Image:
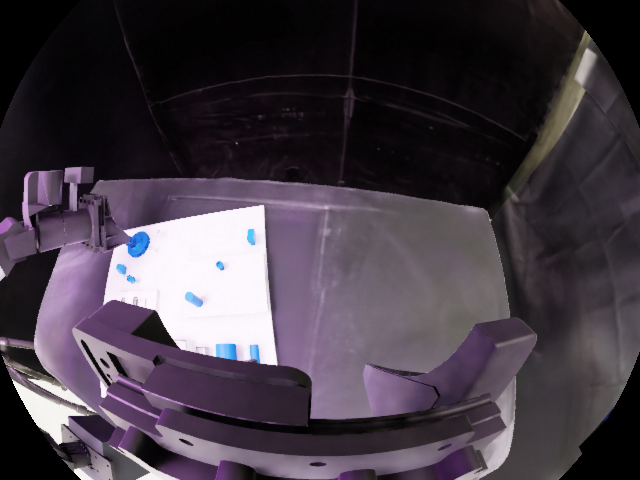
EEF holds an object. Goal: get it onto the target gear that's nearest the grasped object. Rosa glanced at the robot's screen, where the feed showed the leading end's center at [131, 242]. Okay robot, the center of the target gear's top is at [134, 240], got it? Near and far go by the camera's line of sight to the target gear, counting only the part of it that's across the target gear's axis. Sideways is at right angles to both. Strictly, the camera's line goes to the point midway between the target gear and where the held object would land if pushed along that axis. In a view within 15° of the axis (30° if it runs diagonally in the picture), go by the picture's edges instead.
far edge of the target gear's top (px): [131, 237]
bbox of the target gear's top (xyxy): [129, 234, 140, 247]
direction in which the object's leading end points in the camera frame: [0.03, 0.34, 0.94]
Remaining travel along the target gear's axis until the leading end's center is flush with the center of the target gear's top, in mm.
Unclear at this size: roughly 0 to 36 mm. A closer look would settle it.
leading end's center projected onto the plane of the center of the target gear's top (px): [133, 243]
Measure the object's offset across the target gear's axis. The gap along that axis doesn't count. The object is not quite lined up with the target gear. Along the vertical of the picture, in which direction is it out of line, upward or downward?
Downward
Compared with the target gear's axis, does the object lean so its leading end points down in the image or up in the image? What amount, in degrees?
Can't tell exactly from this view: probably between 36.0 degrees up and 5.0 degrees up. A closer look or another angle would help.
